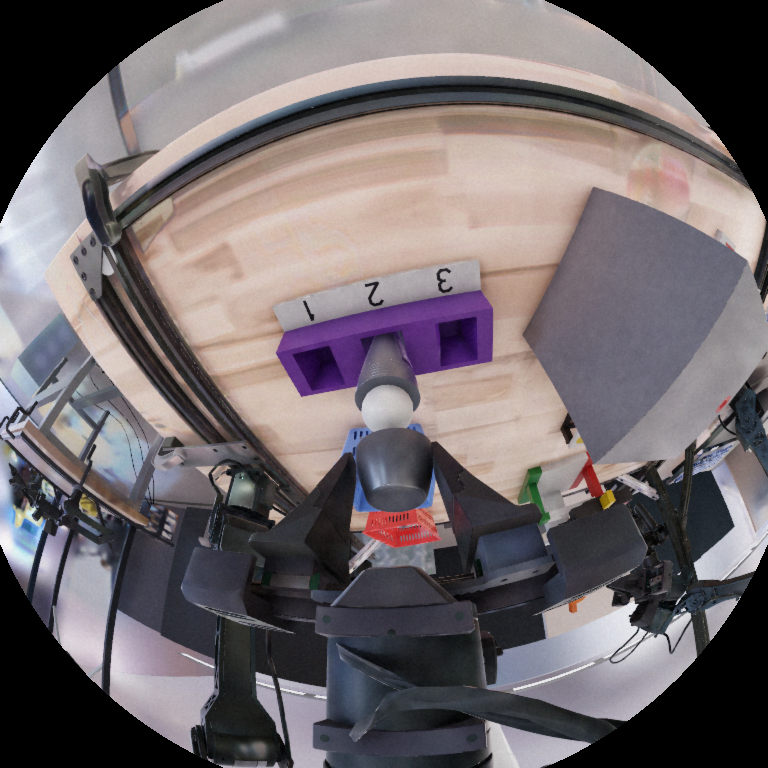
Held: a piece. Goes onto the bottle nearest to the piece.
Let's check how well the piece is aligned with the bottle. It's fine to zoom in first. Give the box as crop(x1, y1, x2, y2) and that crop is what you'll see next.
crop(320, 390, 460, 530)
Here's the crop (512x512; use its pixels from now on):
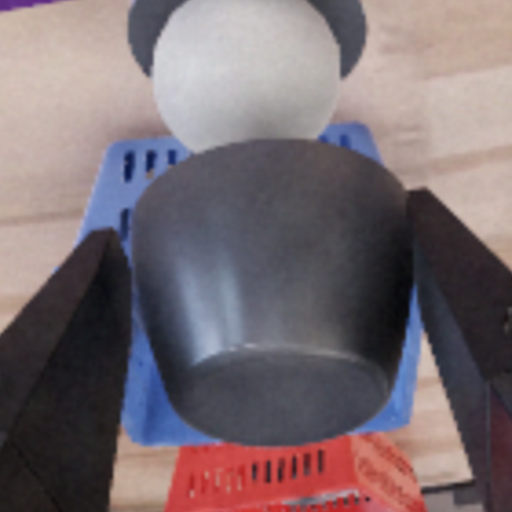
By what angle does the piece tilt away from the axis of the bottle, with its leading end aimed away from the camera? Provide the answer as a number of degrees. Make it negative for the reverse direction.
5
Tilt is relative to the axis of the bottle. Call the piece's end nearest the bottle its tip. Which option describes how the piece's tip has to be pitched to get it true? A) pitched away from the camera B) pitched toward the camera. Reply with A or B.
B
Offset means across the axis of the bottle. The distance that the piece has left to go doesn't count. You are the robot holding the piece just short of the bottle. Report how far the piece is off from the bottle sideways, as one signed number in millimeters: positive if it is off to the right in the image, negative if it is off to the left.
+3.0 mm
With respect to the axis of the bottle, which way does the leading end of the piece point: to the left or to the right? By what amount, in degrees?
0°
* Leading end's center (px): (272, 231)
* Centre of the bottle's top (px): (249, 148)
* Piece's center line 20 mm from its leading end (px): (279, 338)
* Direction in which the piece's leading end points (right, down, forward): [-0.03, -0.62, 0.78]
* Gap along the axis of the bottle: 1.67 cm
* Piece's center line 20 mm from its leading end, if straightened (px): (278, 344)
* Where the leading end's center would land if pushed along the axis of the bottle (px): (267, 147)
